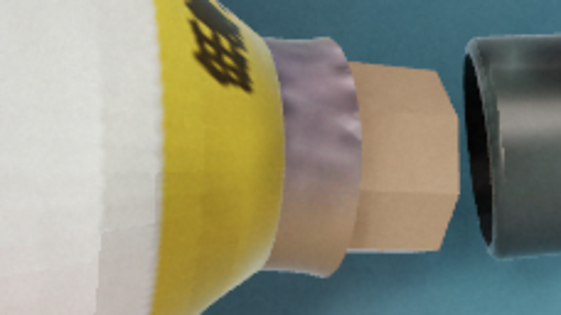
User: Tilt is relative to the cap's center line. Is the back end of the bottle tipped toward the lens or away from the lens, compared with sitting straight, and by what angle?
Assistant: Toward the lens, 18.2°
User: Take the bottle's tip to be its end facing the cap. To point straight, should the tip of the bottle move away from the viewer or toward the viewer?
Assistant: toward
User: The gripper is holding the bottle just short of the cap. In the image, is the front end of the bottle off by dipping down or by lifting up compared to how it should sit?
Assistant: down
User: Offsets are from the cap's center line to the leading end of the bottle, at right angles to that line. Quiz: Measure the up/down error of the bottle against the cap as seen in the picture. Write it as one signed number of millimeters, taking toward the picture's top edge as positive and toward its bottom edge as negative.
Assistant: -1.1 mm
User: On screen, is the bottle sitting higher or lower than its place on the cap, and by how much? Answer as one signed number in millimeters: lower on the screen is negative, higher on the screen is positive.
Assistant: -1.1 mm
